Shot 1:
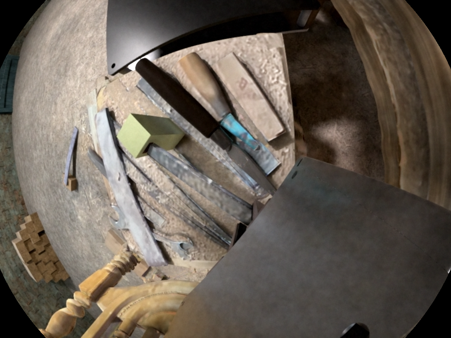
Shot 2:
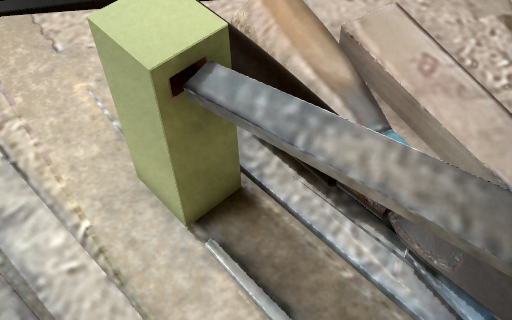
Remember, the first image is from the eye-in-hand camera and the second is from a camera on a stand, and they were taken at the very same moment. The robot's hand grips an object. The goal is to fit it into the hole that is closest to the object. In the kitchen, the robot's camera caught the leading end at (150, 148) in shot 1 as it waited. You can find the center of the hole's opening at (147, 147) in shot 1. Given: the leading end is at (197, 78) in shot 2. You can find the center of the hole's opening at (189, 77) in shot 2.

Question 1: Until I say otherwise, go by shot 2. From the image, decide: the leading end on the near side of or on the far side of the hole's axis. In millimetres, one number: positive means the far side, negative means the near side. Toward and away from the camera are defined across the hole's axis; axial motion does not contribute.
1.0
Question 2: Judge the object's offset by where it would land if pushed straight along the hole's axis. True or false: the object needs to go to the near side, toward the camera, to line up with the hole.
True
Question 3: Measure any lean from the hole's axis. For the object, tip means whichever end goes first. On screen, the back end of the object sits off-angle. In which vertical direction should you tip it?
Down
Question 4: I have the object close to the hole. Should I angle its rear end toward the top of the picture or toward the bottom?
Bottom
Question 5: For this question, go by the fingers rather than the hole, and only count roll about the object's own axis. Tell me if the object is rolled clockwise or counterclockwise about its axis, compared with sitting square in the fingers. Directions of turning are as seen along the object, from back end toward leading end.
Counterclockwise
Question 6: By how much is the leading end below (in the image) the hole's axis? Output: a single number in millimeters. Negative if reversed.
-1.3
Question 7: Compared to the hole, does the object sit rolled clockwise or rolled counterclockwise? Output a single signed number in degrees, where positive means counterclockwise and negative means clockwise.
12.1
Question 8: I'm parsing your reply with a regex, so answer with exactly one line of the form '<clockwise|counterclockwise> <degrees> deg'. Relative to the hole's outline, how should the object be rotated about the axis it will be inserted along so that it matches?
clockwise 12.1 deg
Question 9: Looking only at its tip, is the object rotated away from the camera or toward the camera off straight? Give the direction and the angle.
Toward the camera, 4.4°
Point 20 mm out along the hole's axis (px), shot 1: (159, 160)
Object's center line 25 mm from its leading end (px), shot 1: (166, 159)
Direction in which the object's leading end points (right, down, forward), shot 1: [-0.84, -0.54, 0.05]
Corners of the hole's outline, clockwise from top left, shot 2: (169, 78), (205, 56), (207, 75), (172, 97)
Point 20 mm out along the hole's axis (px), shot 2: (226, 107)
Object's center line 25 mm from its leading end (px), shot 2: (255, 107)
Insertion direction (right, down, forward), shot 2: [-0.67, -0.57, 0.47]
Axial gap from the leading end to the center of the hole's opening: 2.3 mm
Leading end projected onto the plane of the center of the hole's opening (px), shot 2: (192, 75)
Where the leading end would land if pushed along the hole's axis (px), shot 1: (148, 146)
